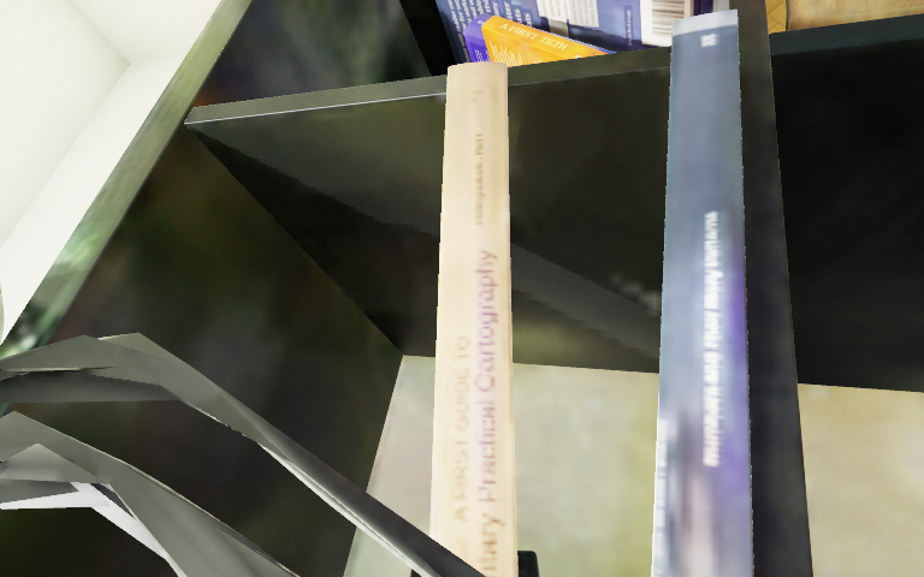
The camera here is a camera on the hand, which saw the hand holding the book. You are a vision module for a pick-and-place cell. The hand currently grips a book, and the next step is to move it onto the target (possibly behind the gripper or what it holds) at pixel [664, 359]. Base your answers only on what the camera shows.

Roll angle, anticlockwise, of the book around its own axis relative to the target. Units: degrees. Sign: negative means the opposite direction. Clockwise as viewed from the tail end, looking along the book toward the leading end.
-1

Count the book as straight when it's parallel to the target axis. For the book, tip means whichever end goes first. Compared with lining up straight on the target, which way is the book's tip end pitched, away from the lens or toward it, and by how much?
Away from the lens, 16°

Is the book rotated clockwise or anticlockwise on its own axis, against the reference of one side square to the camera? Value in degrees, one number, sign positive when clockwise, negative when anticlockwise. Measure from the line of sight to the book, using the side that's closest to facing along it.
-16

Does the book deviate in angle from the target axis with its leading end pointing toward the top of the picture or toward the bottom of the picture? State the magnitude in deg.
up, 4°

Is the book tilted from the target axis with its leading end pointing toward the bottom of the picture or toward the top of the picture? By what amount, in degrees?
up, 4°

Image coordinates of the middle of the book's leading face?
[512, 374]

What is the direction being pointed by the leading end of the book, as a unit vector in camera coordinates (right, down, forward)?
[1.00, -0.01, -0.08]

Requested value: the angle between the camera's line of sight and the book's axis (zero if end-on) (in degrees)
89°
